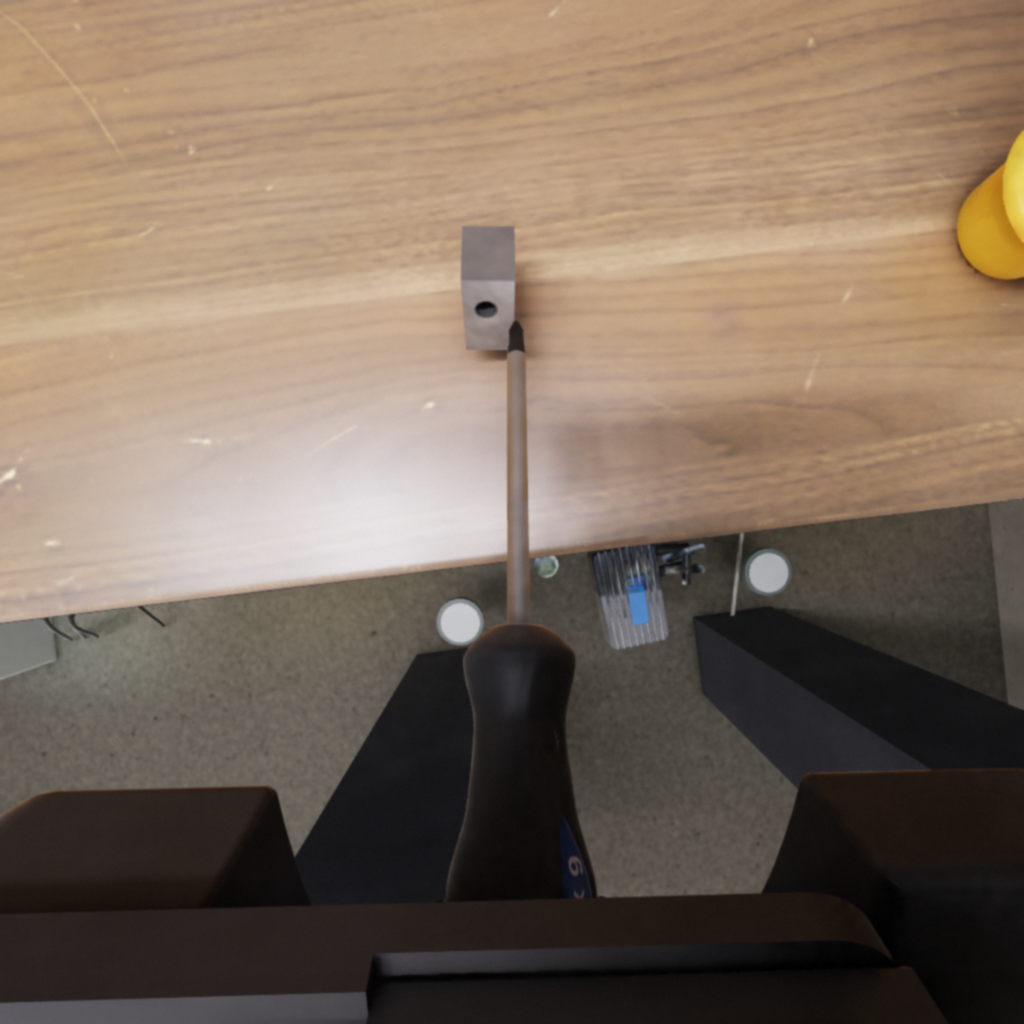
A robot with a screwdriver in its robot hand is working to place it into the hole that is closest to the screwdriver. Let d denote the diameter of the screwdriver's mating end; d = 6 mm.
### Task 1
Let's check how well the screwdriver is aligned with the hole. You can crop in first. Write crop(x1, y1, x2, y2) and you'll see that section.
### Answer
crop(460, 290, 570, 400)
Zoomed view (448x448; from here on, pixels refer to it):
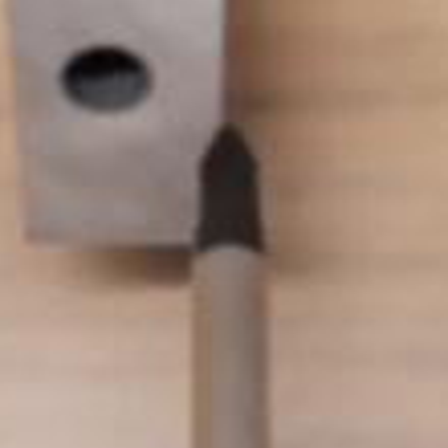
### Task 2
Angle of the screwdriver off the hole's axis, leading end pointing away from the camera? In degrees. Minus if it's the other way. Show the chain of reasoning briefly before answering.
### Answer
Leading end at (228, 130)
20 mm back along its center line: (229, 334)
If it were straight, that would be at (232, 330)
The difference has a component of 3.9 px away from the camera
At about 8.29 px/mm, that's 3.9 / 8.29 = 0.5 mm
Its back end leans asin(0.5 / 20) = 1° that way, so its leading end points toward the camera
So: -1
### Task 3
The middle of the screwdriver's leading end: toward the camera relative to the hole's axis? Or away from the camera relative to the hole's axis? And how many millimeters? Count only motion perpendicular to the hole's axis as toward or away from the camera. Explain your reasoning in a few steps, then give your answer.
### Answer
Leading end at (228, 130), hole at (105, 79)
Gap along the axis ≈ 2.3 mm
Pushed straight in, it lands at (227, 109)
Its miss has a component of 29.3 px away from the camera
Scale that way ≈ 9.01 px/mm
Offset = 29.3 / 9.01 = 3.3 mm
So: Away, 3.3 mm
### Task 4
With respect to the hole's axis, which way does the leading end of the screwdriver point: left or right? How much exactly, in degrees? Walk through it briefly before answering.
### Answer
Leading end at (228, 130)
20 mm back along its center line: (229, 334)
If it were straight, that would be at (232, 330)
The difference has a component of 2.6 px left
At about 12.99 px/mm, that's 2.6 / 12.99 = 0.2 mm
Its back end leans asin(0.2 / 20) = 1° that way, so its leading end points right
So: Right, 1 degree
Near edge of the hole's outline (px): (104, 48)
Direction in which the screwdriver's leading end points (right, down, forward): [0.00, -0.91, 0.41]
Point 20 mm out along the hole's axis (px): (103, 279)
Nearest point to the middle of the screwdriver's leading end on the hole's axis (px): (105, 101)
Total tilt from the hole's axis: 1 degree
